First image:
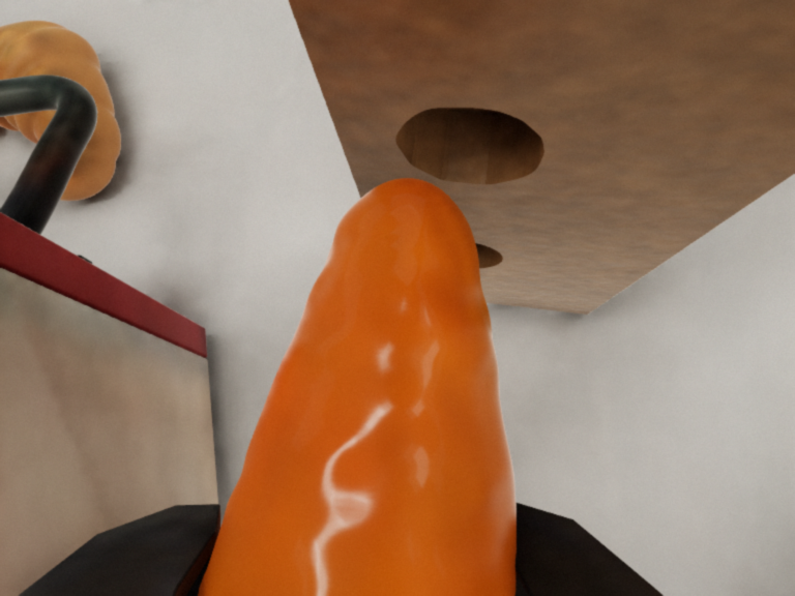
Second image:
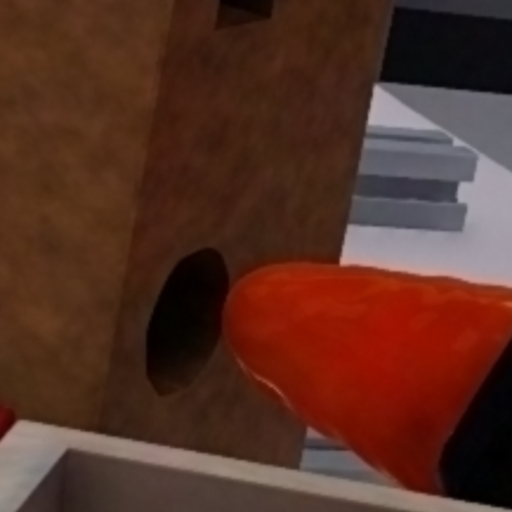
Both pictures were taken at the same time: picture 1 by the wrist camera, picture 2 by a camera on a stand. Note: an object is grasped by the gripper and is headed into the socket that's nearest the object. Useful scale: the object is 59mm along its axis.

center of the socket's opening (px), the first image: (470, 150)
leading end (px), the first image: (414, 183)
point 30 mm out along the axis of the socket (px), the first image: (442, 385)
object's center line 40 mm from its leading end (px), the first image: (367, 559)
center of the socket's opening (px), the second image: (188, 320)
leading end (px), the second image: (229, 302)
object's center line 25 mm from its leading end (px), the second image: (418, 374)
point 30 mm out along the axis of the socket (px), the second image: (407, 400)
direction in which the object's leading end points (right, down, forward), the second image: [-0.84, -0.29, 0.46]
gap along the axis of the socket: 8.1 mm
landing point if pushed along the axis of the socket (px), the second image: (171, 282)
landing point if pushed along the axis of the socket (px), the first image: (423, 120)
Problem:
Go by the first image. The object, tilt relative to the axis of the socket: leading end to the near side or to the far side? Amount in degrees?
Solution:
near side, 1.3 degrees
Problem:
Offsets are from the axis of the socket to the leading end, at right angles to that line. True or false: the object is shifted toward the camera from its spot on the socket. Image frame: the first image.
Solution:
True
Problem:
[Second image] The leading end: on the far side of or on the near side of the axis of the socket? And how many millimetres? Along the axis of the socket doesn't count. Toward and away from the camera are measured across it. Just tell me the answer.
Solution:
near side, 7.5 mm
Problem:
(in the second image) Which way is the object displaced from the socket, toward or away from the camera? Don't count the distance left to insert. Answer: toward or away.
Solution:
toward
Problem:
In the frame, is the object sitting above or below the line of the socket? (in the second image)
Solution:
Above
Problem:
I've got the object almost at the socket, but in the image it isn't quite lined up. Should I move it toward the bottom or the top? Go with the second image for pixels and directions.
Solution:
bottom
